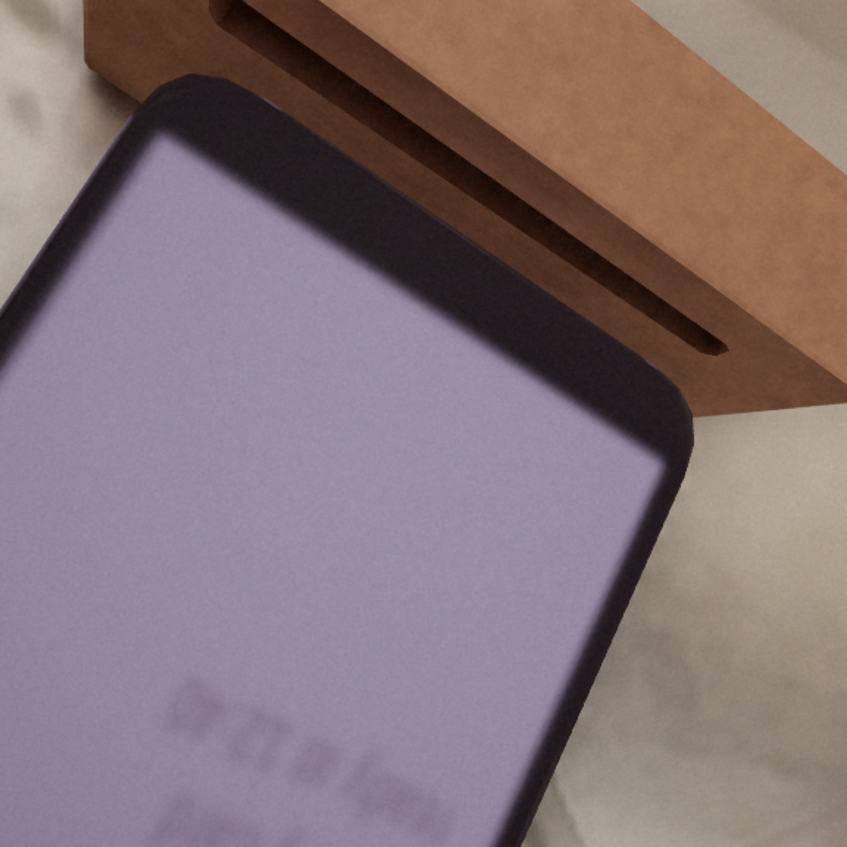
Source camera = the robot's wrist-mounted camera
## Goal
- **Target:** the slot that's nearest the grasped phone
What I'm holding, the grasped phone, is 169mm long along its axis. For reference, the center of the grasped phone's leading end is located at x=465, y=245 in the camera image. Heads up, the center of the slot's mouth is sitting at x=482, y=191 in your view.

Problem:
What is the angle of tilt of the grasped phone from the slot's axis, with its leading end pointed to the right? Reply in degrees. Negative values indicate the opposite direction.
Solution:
-0.3
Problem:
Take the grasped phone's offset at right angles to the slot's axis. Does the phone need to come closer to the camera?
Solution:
No.
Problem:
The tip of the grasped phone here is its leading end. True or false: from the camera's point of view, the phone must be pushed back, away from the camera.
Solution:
True
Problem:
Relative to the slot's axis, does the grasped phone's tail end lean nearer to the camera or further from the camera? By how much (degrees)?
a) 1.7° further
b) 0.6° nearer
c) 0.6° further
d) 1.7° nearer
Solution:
d
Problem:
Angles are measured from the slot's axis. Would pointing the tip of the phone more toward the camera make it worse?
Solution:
No
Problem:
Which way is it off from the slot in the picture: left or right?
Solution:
Right
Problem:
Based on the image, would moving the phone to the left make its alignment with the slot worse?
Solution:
No
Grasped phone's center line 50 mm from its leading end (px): x=249, y=642
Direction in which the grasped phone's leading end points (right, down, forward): [0.46, -0.86, 0.23]
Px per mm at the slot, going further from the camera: 3.7
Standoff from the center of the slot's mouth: 9.2 mm
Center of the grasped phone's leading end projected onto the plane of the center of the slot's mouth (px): x=500, y=180
